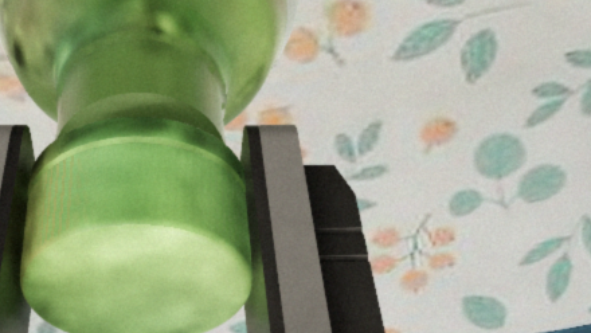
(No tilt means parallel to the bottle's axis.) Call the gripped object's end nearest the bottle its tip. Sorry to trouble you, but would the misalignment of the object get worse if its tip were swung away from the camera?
No

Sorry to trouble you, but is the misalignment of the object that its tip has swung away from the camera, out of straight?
No

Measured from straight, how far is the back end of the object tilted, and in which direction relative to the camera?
11°, away from the camera
